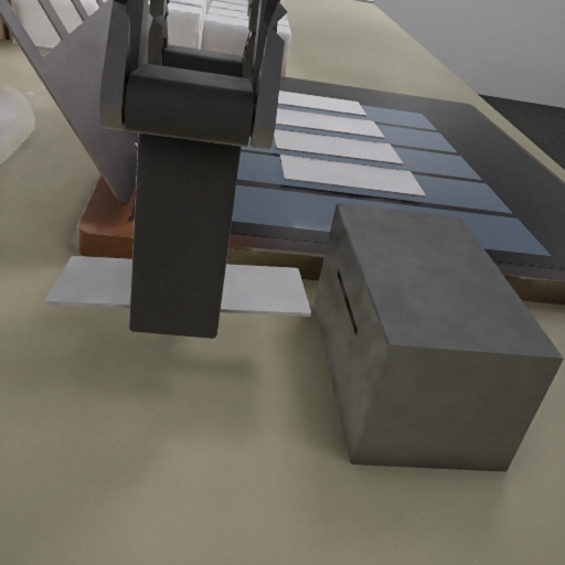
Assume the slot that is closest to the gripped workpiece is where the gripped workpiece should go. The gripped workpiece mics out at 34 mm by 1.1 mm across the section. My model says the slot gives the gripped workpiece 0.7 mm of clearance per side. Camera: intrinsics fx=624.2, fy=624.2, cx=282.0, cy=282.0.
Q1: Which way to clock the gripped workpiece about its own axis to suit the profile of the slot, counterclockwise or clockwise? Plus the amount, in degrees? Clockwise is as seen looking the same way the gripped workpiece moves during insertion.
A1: Clockwise, 8 degrees

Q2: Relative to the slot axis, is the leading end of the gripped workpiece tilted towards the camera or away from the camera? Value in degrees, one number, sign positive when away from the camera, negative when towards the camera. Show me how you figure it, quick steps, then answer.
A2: If it were straight, the gripped workpiece would be seen about 79° from end-on
It's seen about 81° from end-on
Its tail end leans 81 - 79 = 2° away from the camera, so its leading end points towards the camera
Answer: -2

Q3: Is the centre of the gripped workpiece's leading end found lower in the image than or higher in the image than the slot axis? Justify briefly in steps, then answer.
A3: Leading end at x=304, y=290, slot at x=346, y=299
Gap along the axis ≈ 14.0 mm
Pushed straight in, it lands at x=347, y=294
Its miss has a component of 5.5 px up in the image
Scale that way ≈ 3.15 px/mm
Offset = 5.5 / 3.15 = 1.7 mm
Answer: Higher
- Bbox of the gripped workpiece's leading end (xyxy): [297, 268, 311, 316]
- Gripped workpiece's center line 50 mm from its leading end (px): x=142, y=282
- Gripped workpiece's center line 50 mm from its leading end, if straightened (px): x=142, y=275
